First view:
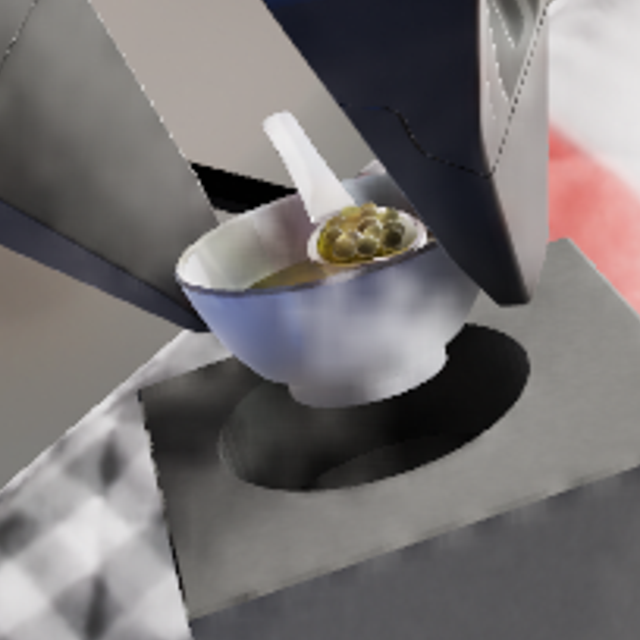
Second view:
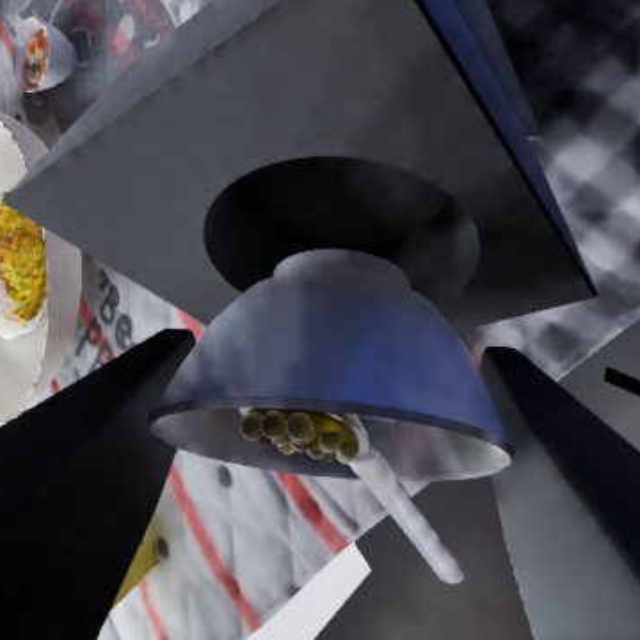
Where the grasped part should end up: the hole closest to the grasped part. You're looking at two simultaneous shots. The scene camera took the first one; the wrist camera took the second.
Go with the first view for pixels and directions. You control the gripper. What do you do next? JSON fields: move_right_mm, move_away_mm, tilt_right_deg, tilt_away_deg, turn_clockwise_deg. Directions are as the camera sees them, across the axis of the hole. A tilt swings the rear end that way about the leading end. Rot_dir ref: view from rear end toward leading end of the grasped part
{"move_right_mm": -0.8, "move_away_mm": -2.3, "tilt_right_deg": -3, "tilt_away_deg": -5, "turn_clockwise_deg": 0}
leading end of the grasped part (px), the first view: (367, 372)
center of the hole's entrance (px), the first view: (370, 402)
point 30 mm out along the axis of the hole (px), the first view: (303, 193)
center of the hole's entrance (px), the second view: (339, 257)
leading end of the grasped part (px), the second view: (341, 284)
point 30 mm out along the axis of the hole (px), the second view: (315, 525)
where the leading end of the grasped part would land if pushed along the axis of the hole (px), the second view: (342, 266)
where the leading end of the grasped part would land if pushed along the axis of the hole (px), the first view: (374, 392)
